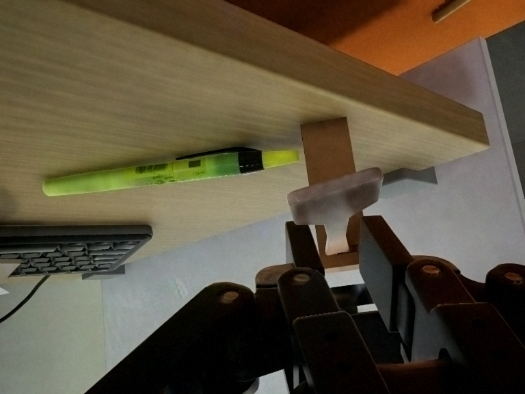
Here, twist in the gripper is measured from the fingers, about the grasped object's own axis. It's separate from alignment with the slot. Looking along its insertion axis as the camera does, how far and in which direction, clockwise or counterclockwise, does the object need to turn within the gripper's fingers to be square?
It needs to turn 11° clockwise in the fingers.
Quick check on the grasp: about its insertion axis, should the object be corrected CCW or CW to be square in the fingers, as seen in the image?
CW
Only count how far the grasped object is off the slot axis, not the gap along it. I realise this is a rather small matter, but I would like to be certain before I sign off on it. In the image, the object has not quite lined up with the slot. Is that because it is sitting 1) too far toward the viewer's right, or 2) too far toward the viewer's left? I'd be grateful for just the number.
2
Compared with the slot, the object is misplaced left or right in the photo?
Left
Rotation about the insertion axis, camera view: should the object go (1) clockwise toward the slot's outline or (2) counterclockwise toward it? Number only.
1
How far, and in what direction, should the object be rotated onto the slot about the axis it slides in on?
8 degrees clockwise
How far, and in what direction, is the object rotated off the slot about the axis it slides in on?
8 degrees counterclockwise
